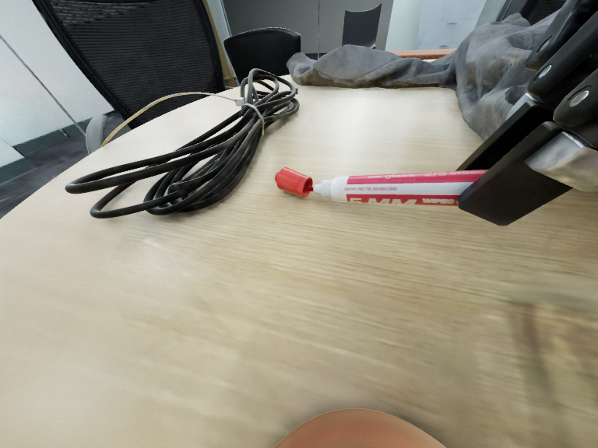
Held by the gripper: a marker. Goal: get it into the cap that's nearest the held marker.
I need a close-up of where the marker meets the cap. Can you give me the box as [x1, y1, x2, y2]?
[280, 140, 380, 240]
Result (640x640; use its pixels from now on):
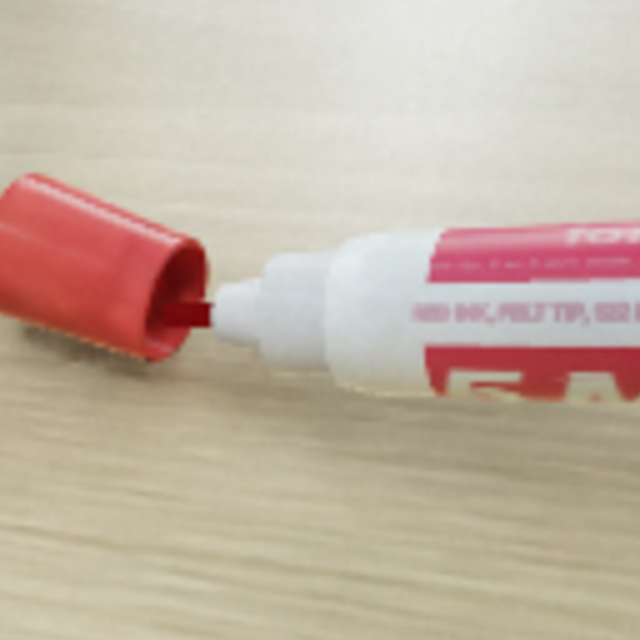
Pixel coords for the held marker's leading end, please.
[168, 315]
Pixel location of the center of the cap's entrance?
[175, 301]
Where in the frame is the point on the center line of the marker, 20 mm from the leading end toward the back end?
[340, 314]
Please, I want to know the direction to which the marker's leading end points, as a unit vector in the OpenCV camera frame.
[-0.87, -0.09, 0.49]
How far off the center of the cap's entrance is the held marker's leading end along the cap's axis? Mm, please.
3.7 mm
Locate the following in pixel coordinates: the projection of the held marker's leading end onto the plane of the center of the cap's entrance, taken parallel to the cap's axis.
[141, 305]
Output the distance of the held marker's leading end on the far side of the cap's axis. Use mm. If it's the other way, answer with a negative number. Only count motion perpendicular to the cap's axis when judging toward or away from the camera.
-7.8
